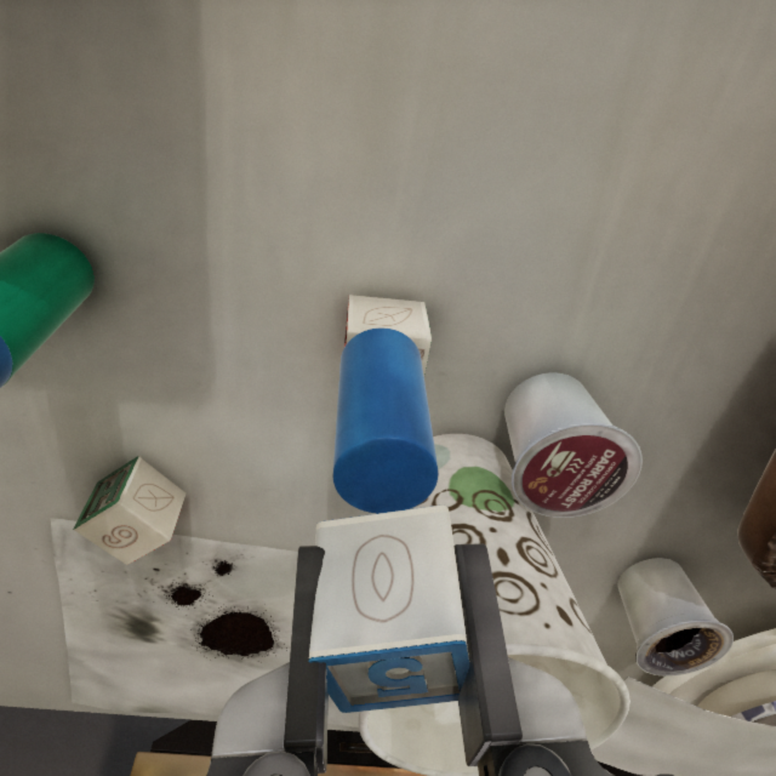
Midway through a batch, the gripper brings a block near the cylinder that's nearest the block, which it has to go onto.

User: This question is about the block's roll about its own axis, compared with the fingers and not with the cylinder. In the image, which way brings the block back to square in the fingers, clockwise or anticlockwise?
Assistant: clockwise
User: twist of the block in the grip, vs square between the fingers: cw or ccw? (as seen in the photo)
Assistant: ccw
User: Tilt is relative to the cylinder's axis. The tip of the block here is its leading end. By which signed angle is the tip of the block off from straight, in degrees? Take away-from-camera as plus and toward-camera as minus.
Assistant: -9°
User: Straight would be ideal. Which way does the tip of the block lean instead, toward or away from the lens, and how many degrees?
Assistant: Toward the lens, 9°
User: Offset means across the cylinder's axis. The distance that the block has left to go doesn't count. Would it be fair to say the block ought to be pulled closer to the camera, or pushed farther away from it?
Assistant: pushed
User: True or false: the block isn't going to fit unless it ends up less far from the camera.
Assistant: False
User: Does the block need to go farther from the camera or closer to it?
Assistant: Farther from the camera, by 3 mm.
